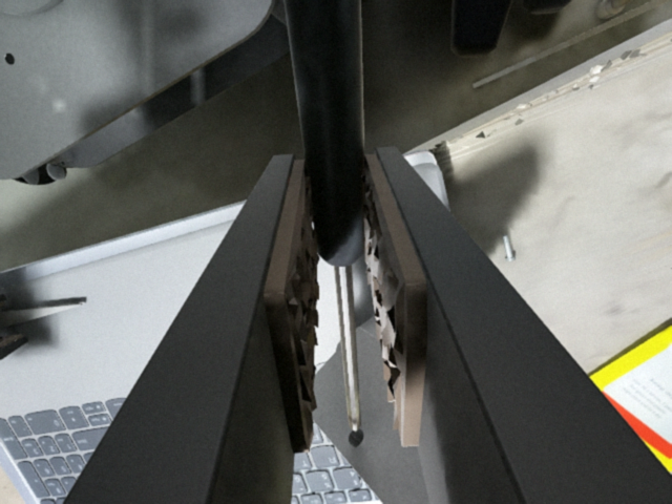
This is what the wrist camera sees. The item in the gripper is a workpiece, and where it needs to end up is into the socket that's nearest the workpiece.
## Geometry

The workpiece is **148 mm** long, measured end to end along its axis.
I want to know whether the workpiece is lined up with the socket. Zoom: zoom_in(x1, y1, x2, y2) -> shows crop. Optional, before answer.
zoom_in(290, 350, 410, 470)
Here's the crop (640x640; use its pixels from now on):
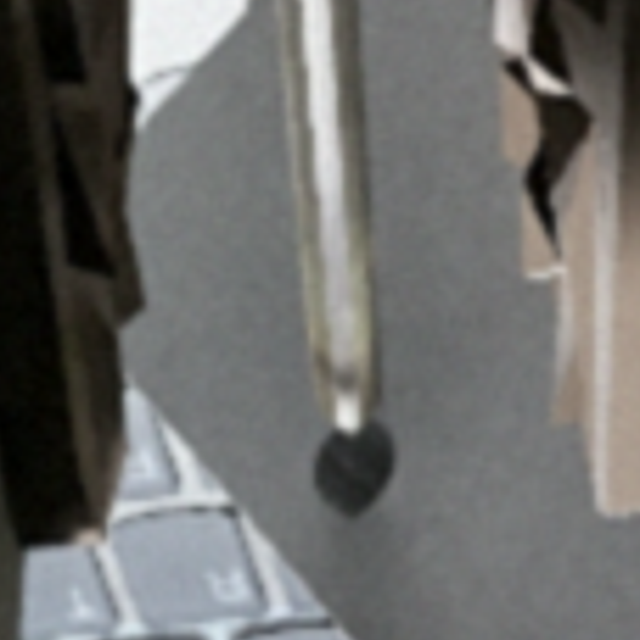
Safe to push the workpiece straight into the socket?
No. Tilt the workpiece's back end 20.4 degrees toward the bottom of the picture and 18.1 degrees away from the viewer, pivoting on its leading end. Shift the workpiece 1.3 mm toward the bottom of the picture and 1.4 mm toward the viewer. Then push it straight in.
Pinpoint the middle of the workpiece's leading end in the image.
(352, 436)
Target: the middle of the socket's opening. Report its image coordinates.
(354, 467)
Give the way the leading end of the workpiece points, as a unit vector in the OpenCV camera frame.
[0.07, 0.81, 0.59]
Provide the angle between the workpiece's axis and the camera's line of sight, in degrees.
29.6 degrees
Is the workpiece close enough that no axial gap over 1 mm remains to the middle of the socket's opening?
Yes
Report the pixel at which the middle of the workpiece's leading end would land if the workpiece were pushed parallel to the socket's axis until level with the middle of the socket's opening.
(353, 437)
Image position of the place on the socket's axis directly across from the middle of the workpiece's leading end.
(353, 466)
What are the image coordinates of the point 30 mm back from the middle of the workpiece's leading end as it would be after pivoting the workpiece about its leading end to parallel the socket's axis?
(84, 186)
